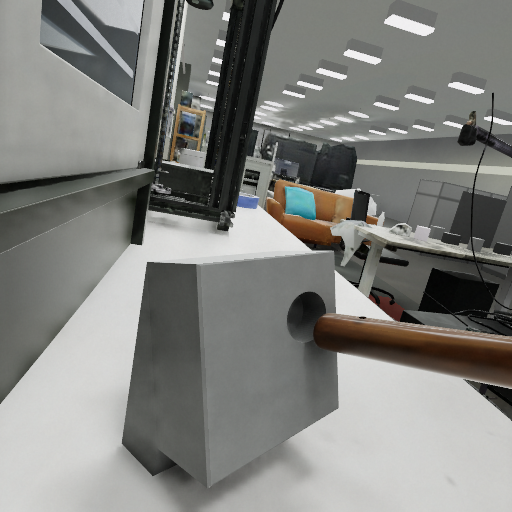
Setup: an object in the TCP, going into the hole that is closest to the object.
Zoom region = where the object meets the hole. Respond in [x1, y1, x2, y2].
[250, 190, 500, 440]
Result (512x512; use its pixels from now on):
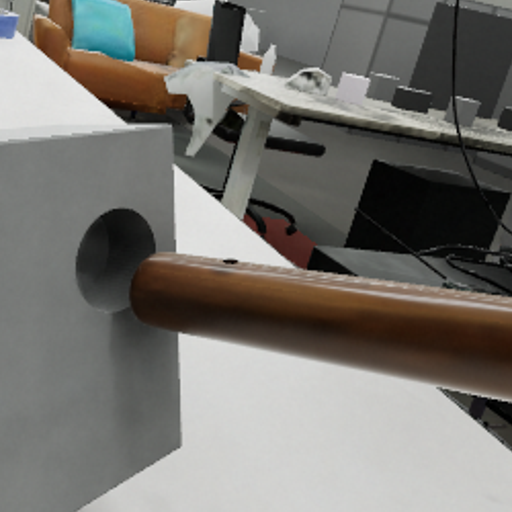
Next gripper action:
Swing the object's tail end 3.2° nearer to the camera, pivoting on its leading end. Move the object 0.36 cm toward the top of the picture and 0.65 cm nearer to the camera. Then push it straight in.
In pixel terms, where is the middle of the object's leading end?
(148, 286)
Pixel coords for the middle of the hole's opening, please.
(118, 259)
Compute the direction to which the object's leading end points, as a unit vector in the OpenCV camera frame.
[-0.73, -0.01, 0.69]
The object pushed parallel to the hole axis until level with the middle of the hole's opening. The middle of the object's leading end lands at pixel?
(137, 284)
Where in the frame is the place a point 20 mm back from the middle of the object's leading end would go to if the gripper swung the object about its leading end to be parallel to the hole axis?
(256, 307)
